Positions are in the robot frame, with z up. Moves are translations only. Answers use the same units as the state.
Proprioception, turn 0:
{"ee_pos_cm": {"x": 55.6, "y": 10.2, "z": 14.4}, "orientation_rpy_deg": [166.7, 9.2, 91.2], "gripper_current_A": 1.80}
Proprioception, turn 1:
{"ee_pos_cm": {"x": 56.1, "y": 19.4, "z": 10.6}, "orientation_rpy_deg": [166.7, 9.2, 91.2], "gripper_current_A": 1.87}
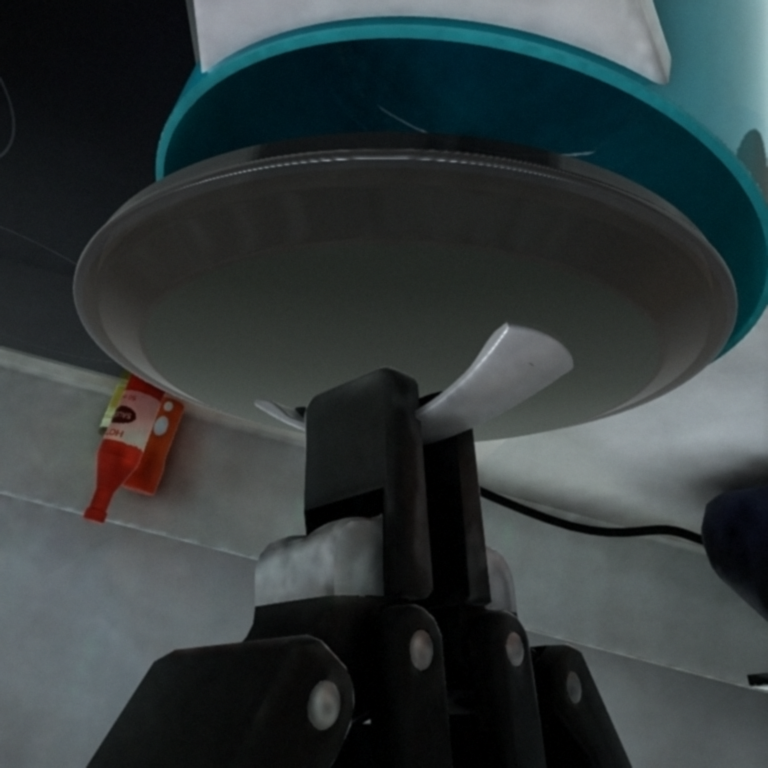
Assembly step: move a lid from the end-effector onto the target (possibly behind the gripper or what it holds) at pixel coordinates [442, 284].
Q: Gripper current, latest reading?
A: 1.87 A

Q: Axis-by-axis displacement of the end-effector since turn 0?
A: {"x": 0.5, "y": 9.2, "z": -3.8}

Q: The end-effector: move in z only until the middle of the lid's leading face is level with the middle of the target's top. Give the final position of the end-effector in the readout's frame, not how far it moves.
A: {"x": 56.1, "y": 19.4, "z": 9.4}

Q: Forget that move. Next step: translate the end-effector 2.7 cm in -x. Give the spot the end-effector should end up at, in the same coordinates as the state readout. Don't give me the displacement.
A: {"x": 53.4, "y": 19.4, "z": 10.6}
